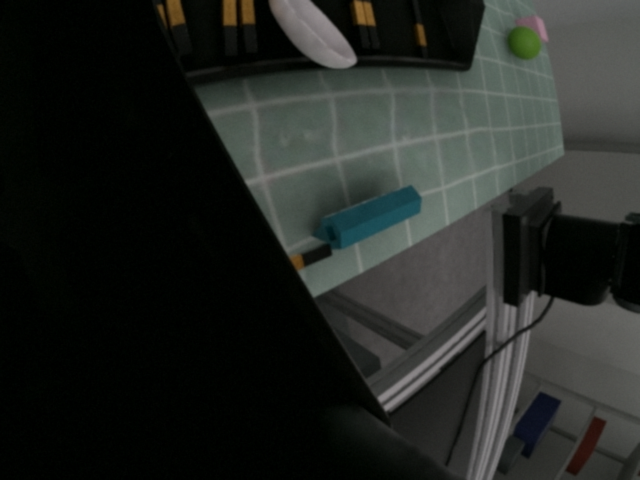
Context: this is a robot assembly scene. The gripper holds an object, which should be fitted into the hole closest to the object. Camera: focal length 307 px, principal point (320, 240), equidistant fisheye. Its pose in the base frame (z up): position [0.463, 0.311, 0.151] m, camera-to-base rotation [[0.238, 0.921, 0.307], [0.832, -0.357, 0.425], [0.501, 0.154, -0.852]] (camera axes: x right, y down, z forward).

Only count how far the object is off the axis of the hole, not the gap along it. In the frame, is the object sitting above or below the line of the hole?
Below

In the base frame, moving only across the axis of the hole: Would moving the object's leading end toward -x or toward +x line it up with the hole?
-x

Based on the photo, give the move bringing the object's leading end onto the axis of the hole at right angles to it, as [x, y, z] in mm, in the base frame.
[-6.1, 0.0, -2.1]

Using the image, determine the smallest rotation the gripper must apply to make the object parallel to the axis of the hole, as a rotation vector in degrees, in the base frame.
[9, 0, 6]

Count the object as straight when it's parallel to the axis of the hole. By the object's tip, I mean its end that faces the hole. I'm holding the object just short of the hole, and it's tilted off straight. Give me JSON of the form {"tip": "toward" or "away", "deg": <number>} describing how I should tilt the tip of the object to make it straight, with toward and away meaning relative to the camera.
{"tip": "toward", "deg": 11}

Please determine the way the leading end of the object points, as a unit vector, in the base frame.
[0.10, 0.98, -0.16]

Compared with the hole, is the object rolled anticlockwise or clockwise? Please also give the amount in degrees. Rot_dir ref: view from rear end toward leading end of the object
Unclear from this view: probably between 20° clockwise and 14° anticlockwise. A closer look or another angle would help.

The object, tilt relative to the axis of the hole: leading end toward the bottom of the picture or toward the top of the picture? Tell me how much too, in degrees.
down, 2°

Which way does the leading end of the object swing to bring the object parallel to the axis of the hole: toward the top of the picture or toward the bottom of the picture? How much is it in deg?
up, 2°

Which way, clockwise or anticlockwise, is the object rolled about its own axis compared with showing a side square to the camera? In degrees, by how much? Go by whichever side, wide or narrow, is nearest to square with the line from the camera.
Can't tell exactly from this view: somewhere between 34° clockwise and 0°. A closer look or another angle would help.

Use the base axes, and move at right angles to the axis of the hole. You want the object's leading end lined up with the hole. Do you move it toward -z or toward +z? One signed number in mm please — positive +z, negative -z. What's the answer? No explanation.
-2.1
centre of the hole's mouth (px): (330, 233)
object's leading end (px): (328, 249)
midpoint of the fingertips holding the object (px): (147, 316)
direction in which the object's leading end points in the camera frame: [0.76, -0.28, 0.59]
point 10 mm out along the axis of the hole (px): (313, 241)
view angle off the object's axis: 53°
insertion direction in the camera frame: [0.83, -0.36, 0.43]
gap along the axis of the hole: 4.4 mm
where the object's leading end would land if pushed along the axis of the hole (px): (336, 245)
